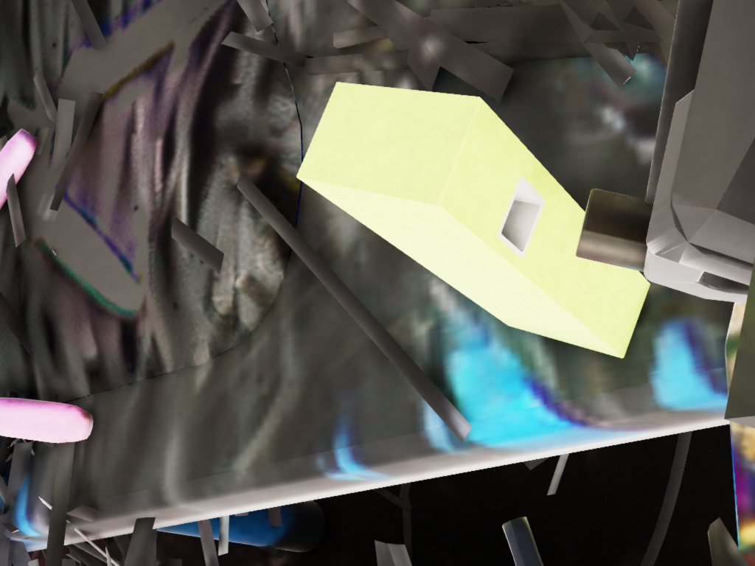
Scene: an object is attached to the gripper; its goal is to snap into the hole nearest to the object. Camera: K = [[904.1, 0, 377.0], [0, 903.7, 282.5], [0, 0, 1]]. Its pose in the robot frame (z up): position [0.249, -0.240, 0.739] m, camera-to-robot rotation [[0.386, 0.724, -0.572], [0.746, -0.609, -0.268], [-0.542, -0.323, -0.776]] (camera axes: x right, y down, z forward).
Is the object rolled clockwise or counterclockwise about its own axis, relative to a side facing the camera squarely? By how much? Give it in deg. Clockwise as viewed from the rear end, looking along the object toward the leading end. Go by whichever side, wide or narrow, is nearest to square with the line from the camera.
35° clockwise
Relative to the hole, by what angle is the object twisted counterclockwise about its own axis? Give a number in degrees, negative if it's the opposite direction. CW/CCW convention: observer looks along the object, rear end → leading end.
-17
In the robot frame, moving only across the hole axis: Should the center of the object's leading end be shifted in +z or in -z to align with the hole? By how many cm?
0.4 cm -z
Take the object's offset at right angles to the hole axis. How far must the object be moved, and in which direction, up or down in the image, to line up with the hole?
1 mm down
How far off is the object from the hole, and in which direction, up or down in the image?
1 mm up
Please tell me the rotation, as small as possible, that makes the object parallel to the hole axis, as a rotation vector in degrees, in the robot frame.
[16, -21, -7]
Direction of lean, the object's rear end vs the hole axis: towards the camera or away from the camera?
away
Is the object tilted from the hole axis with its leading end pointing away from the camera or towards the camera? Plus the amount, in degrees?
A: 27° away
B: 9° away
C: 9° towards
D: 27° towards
D
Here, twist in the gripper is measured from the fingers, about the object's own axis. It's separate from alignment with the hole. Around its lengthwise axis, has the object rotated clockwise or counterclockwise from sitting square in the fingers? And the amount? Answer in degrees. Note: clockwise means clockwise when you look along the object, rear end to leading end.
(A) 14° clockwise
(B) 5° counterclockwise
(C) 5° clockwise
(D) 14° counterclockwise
A
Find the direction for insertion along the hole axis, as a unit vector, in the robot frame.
[-0.80, -0.60, 0.00]
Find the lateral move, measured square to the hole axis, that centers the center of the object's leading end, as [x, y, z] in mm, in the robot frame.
[0.2, -0.3, -3.7]
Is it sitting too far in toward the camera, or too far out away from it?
Too far in toward the camera
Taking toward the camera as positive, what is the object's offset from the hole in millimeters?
3 mm
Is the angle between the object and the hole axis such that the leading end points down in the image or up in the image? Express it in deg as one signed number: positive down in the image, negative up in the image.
-1
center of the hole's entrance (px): (521, 217)
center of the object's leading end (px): (583, 222)
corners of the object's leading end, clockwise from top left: (591, 186), (581, 231), (574, 257), (584, 214)
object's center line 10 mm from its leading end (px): (632, 233)
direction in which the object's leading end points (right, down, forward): [-0.95, -0.23, 0.19]
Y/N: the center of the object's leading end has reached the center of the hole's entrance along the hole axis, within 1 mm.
no
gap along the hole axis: 1.6 cm
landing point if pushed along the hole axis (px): (515, 209)
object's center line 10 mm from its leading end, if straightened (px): (628, 231)
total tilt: 27°
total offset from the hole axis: 0.4 cm
